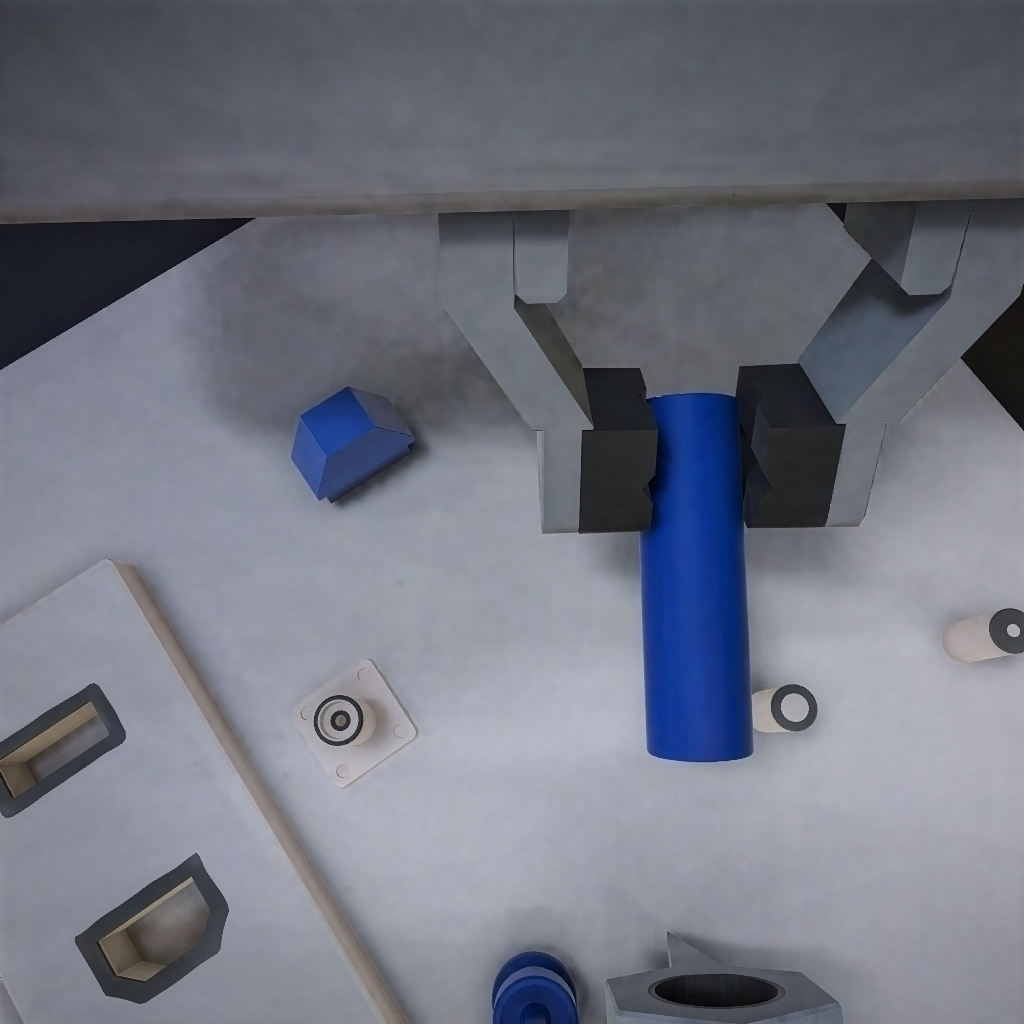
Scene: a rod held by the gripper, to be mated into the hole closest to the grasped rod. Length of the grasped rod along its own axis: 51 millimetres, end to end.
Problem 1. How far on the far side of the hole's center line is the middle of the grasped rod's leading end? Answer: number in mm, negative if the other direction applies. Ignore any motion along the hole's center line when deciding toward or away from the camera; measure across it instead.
-2.1

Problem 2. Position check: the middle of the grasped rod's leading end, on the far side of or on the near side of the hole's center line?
Near side

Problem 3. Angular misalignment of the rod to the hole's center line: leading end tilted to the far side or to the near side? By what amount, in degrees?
10° to the far side

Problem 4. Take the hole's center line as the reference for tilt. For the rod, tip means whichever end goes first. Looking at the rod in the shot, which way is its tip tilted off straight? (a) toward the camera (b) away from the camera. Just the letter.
b

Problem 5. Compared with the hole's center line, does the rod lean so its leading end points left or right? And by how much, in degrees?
2° left

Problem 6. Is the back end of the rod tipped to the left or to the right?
right

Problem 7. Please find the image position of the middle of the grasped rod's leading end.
[699, 755]

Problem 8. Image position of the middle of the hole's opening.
[715, 989]

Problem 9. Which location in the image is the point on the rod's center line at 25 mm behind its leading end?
[693, 575]

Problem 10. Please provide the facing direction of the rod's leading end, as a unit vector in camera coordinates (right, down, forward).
[0.02, 1.00, -0.07]

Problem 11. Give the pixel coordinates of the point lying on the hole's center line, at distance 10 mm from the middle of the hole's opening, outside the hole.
[709, 909]

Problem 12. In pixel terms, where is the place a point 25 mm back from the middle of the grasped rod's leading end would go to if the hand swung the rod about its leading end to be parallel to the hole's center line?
[685, 578]

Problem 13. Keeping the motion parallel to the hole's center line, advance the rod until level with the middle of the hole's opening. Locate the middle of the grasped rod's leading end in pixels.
[719, 994]
